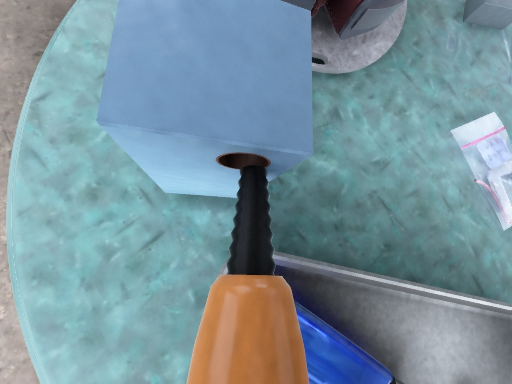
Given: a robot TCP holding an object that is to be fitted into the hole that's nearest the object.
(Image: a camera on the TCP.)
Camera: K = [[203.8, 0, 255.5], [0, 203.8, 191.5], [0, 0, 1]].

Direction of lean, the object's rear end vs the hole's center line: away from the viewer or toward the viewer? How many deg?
13 degrees toward
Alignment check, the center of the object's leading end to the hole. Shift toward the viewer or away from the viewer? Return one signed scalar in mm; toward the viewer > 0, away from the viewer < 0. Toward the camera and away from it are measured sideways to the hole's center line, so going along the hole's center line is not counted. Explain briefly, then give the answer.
Leading end at [253, 170], hole at [243, 162]
Gap along the axis ≈ 1.1 mm
Pushed straight in, it lands at [254, 166]
Its miss has a component of 3.2 px away from the viewer
Scale that way ≈ 1.29 px/mm
Offset = 3.2 / 1.29 = 2.5 mm
Answer: 2.5
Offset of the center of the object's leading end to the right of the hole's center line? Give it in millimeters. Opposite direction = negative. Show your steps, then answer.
Leading end at [253, 170], hole at [243, 162]
Gap along the axis ≈ 1.1 mm
Pushed straight in, it lands at [254, 166]
Its miss has a component of 10.7 px to the right
Scale that way ≈ 4.23 px/mm
Offset = 10.7 / 4.23 = 2.5 mm
Answer: 2.5
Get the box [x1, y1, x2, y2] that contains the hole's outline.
[218, 153, 268, 169]
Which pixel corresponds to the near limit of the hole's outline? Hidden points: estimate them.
[243, 153]
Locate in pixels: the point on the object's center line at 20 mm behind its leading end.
[251, 256]
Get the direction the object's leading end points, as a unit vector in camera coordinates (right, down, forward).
[0.02, -0.92, 0.39]
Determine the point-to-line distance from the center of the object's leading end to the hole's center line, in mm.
3.6
